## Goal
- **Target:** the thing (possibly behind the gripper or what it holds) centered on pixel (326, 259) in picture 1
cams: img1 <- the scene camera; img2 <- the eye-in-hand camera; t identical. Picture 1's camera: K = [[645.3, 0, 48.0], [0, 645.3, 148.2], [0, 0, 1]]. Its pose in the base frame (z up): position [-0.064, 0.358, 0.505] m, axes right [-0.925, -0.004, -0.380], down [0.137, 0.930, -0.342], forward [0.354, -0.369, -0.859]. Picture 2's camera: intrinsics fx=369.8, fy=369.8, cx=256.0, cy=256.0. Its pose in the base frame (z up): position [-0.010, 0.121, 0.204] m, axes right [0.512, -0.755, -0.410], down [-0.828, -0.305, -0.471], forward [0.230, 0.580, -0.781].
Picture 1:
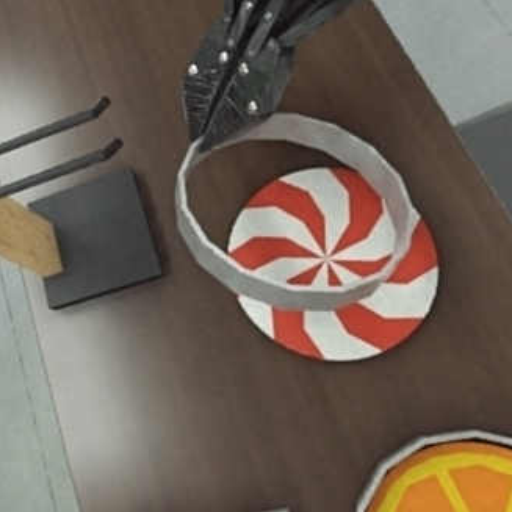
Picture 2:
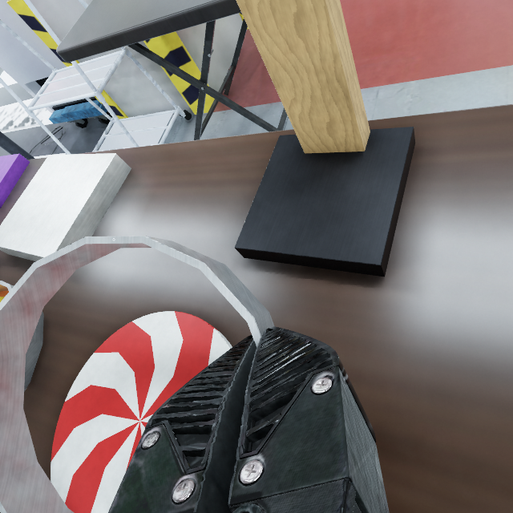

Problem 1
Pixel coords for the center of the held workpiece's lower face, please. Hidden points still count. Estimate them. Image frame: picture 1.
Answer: x=283, y=214
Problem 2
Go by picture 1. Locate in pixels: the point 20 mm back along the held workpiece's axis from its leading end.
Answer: x=291, y=195
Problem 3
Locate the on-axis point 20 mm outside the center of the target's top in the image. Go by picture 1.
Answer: x=326, y=253
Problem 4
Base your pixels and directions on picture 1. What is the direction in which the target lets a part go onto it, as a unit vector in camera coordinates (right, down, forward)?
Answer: [0.38, 0.34, 0.86]
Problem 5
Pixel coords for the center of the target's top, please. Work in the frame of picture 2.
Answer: x=140, y=420
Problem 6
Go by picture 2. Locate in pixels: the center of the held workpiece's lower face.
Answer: x=142, y=394
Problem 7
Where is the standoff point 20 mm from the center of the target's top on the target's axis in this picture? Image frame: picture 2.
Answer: x=115, y=416
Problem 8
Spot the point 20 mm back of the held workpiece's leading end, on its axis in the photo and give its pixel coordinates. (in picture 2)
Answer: x=114, y=409
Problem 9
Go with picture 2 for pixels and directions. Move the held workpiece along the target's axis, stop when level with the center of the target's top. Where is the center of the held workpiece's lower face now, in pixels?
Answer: x=189, y=407
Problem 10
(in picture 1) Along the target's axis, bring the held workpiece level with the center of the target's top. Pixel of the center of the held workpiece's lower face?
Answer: x=287, y=228
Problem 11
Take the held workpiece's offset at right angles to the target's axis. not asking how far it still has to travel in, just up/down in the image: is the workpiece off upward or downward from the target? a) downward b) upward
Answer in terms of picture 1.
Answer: b
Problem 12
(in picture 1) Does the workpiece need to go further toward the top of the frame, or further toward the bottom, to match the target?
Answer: Further toward the bottom
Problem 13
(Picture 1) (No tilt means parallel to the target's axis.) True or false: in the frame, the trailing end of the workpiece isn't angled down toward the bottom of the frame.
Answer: True
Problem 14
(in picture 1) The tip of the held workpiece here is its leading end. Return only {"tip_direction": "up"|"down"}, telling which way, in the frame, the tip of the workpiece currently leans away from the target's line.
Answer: {"tip_direction": "down"}
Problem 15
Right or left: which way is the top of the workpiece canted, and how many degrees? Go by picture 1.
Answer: Right, 18 degrees
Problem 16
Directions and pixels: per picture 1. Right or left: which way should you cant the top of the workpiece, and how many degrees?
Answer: Left, 18 degrees
